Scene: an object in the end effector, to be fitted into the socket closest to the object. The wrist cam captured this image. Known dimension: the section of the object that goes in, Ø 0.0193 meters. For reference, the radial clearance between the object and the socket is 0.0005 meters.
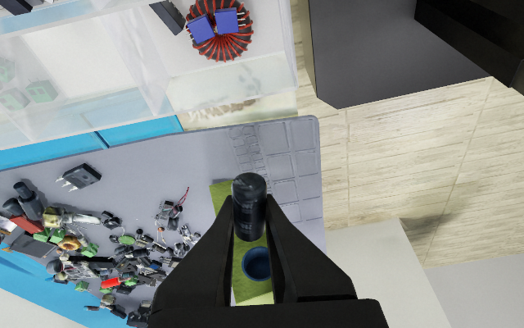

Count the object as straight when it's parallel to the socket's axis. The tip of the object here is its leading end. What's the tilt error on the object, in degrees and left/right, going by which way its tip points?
5° left

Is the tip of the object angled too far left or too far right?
Too far left

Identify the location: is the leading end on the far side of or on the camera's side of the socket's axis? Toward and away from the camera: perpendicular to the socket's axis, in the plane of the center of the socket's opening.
Far side

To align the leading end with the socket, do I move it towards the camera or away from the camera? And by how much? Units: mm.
14.4 mm towards

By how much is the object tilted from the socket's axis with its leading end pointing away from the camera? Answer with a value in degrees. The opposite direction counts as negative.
-5

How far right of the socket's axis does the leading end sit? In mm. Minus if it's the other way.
-3.3

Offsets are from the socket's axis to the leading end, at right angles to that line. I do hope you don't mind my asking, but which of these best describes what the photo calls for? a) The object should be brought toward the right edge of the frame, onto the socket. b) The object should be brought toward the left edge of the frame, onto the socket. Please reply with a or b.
a

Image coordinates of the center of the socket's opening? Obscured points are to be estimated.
(259, 263)

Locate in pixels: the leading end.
(249, 230)

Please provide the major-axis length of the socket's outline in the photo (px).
33

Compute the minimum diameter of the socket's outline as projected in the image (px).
31

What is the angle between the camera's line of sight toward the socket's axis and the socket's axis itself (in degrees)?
26

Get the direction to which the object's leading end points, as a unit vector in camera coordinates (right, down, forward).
[-0.02, 0.77, 0.63]

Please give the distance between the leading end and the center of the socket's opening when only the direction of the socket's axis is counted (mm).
15.7

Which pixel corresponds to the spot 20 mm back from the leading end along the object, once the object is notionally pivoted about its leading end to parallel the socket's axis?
(246, 211)

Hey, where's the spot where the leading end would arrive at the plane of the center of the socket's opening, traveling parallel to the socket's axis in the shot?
(251, 243)

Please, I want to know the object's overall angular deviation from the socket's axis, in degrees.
7
